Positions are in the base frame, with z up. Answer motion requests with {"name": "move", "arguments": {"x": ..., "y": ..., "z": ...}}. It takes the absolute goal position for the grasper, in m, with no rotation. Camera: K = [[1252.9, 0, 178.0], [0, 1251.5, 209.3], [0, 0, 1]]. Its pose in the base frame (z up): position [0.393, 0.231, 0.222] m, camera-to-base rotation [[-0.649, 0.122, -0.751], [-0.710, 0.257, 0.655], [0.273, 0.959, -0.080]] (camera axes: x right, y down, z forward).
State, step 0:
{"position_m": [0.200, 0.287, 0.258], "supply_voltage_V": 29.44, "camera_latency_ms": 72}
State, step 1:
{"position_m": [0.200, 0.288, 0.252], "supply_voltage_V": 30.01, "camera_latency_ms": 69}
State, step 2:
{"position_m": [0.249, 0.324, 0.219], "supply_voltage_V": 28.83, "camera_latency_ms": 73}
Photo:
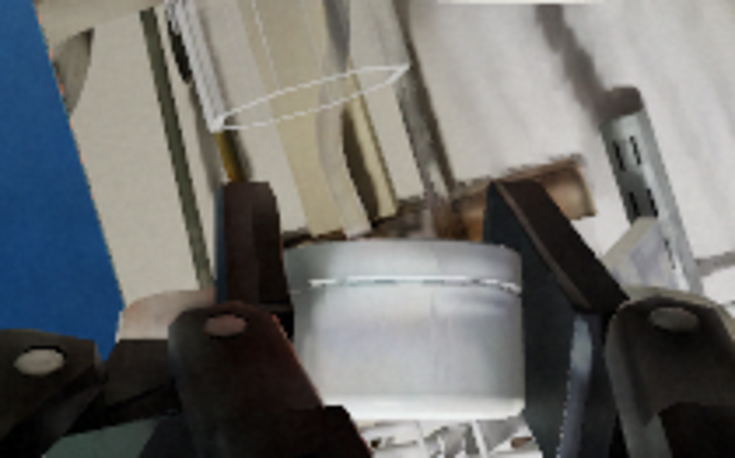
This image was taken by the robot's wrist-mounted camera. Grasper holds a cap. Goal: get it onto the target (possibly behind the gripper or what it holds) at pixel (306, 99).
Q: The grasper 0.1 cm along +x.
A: {"name": "move", "arguments": {"x": 0.250, "y": 0.324, "z": 0.219}}
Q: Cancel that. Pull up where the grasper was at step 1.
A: [0.200, 0.288, 0.252]
